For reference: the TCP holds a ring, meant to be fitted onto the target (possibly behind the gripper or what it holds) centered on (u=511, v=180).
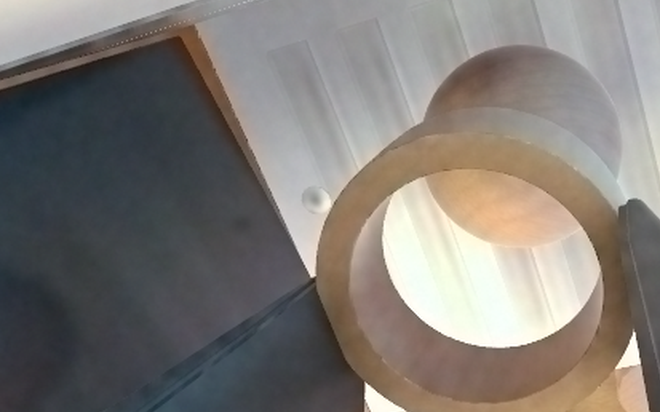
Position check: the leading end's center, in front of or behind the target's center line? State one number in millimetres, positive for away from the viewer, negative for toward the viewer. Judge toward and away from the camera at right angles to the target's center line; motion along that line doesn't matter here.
0.6
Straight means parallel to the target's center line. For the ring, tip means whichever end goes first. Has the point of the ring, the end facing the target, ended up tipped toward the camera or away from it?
Away from it
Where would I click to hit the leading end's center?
(491, 249)
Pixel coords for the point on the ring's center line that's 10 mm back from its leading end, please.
(481, 276)
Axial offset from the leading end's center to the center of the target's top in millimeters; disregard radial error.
28.5 mm
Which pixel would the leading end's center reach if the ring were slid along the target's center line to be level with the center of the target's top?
(510, 183)
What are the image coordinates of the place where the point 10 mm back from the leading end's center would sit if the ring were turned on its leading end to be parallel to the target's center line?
(482, 280)
